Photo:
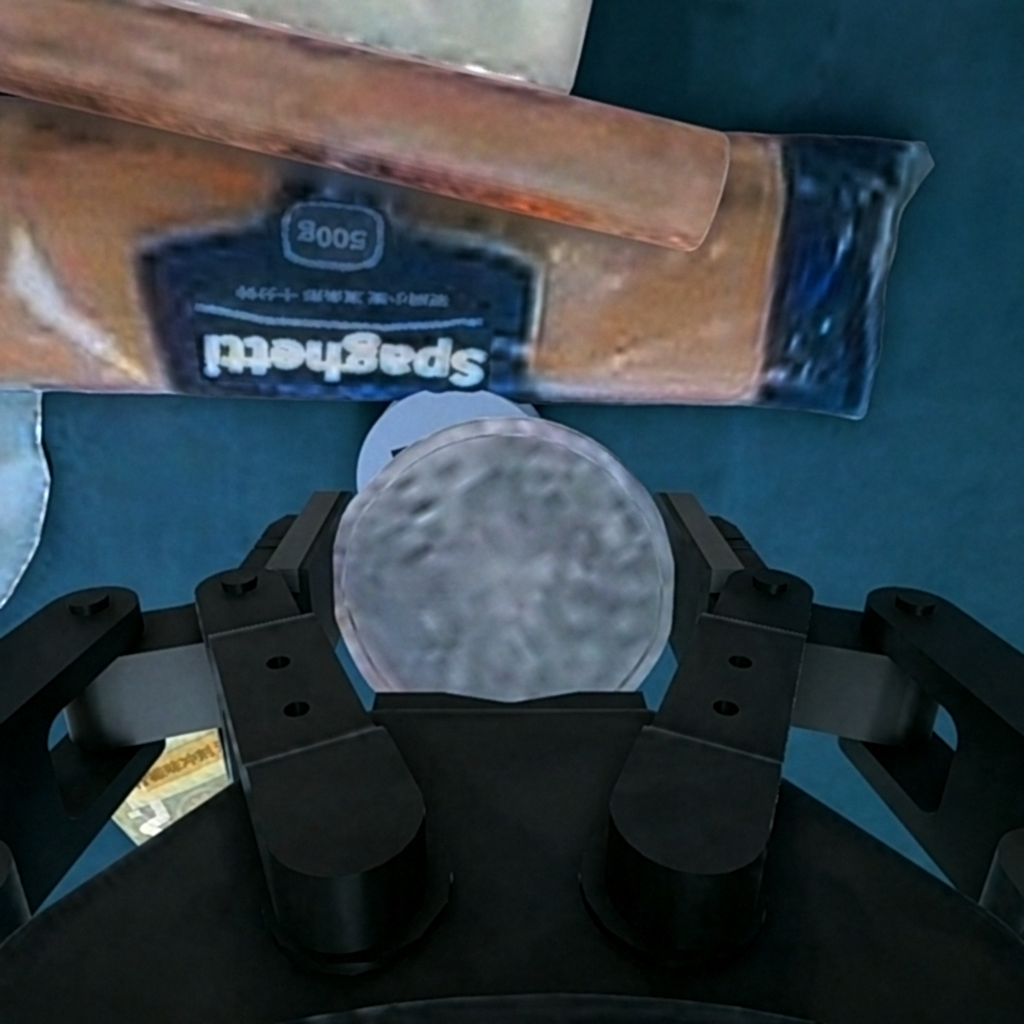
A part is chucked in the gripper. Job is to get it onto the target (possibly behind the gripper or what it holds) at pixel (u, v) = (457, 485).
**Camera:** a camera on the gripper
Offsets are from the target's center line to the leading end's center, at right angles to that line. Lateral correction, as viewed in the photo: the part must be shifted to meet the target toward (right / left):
Left
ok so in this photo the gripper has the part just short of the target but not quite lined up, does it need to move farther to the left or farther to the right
farther to the left
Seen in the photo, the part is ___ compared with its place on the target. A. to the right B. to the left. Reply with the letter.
A
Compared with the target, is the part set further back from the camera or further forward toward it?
Further forward
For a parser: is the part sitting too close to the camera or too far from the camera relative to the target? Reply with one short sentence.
It is too close to the camera.
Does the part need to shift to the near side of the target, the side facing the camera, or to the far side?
far
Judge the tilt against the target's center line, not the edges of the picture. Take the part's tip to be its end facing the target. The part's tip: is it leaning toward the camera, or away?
away
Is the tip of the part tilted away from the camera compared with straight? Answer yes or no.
yes
